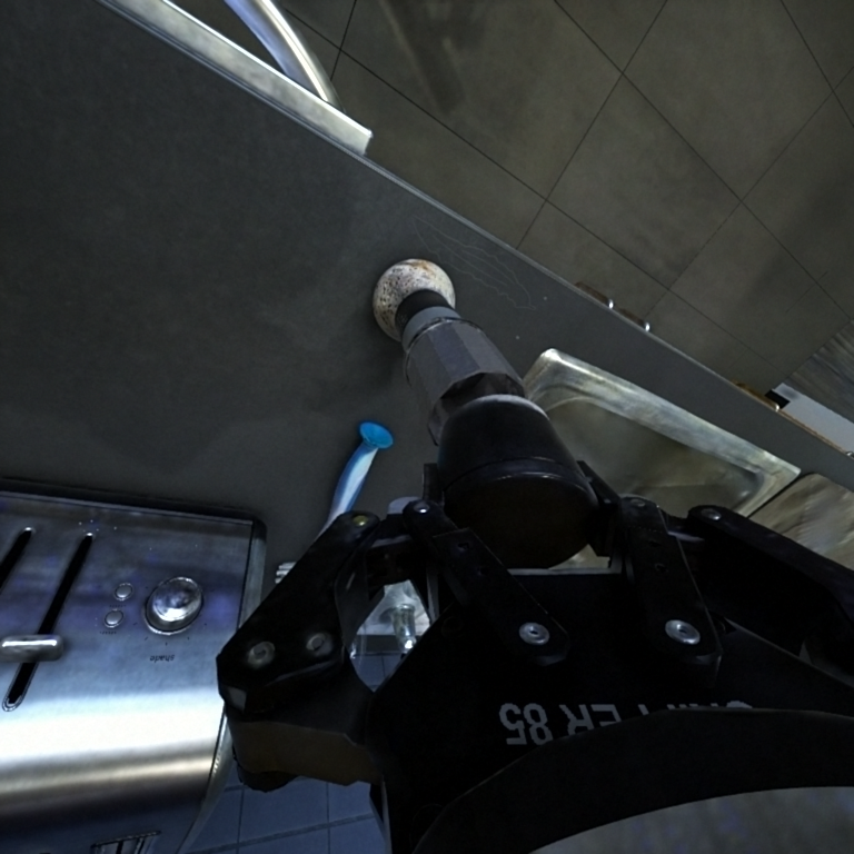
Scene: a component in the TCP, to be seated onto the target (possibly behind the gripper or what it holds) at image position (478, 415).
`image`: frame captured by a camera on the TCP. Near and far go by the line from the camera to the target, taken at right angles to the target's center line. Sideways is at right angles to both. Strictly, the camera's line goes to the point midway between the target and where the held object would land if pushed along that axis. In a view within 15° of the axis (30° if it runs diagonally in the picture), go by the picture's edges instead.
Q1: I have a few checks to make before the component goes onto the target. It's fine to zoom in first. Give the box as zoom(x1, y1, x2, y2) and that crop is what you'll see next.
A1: zoom(370, 310, 650, 590)
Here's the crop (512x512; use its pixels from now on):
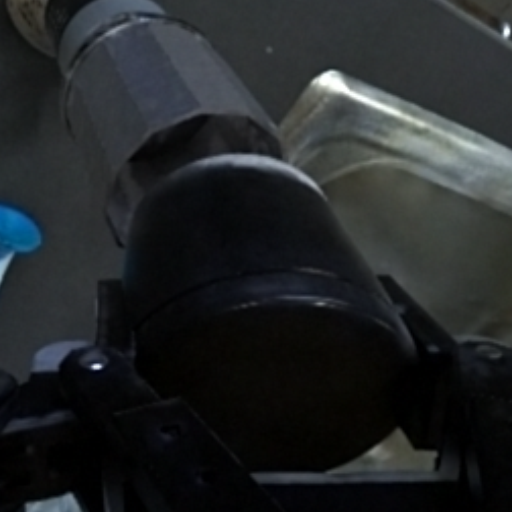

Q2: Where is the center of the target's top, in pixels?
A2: [198, 192]

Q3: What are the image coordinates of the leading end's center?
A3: [227, 235]

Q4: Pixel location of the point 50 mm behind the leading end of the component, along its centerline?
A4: [262, 401]

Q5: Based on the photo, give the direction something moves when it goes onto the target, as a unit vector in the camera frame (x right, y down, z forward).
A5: [-0.23, -0.61, 0.76]

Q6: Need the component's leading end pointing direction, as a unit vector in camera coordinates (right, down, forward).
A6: [0.00, -0.63, 0.78]

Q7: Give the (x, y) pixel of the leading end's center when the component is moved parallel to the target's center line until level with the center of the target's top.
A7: [215, 214]

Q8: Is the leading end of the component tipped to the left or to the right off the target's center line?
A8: right

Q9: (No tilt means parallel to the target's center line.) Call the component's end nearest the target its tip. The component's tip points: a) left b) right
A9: b

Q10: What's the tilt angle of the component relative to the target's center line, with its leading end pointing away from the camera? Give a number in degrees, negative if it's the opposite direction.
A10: 6

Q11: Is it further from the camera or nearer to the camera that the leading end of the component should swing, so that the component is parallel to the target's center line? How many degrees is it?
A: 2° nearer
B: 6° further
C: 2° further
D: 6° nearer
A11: D

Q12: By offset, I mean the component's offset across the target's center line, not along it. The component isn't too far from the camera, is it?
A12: Yes, it is.

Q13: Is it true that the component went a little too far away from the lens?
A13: Yes

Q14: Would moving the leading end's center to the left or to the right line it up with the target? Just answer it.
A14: left

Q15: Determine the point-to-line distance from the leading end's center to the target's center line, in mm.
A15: 9 mm
